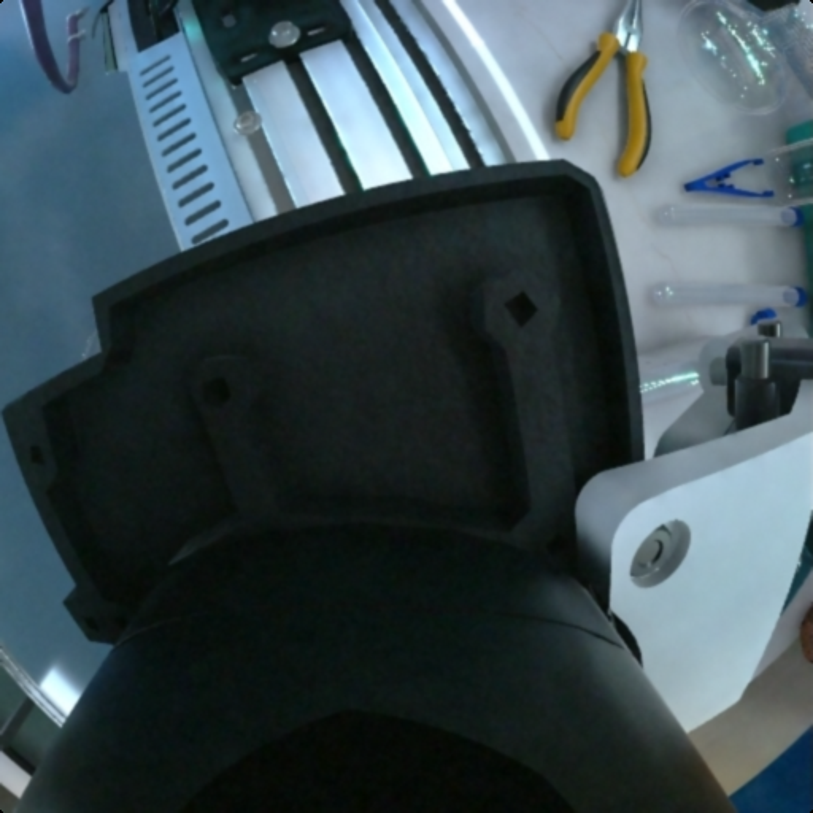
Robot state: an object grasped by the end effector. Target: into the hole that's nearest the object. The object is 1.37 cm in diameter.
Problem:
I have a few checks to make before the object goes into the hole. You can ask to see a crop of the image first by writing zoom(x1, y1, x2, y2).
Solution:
zoom(620, 280, 780, 440)
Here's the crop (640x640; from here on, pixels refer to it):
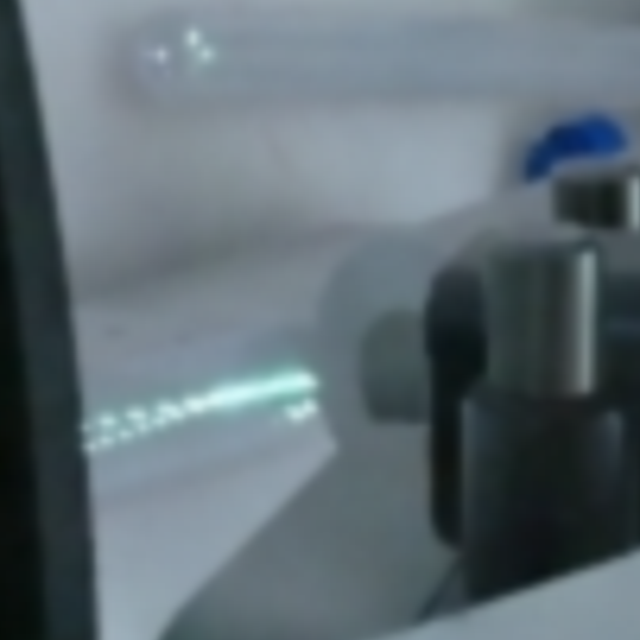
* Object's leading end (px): (273, 384)
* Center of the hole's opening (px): (413, 387)
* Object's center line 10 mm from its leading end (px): (193, 407)
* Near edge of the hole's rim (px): (464, 367)
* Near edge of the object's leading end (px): (312, 366)
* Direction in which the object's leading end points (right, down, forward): [0.97, -0.23, -0.07]
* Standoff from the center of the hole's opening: 19.8 mm
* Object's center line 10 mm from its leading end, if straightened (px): (200, 411)
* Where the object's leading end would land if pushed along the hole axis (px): (399, 334)

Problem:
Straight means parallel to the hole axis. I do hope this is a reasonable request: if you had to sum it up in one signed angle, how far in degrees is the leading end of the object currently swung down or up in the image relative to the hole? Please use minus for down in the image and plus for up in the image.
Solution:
-4°

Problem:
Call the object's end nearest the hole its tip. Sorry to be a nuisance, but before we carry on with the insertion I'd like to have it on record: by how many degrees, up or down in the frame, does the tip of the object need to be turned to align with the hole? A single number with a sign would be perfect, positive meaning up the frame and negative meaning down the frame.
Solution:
+4°

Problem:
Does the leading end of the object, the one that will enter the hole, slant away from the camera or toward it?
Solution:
toward

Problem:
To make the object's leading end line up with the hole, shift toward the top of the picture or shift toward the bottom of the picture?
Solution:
Down

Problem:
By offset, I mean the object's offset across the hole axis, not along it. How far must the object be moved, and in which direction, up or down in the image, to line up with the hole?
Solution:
5.3 mm down
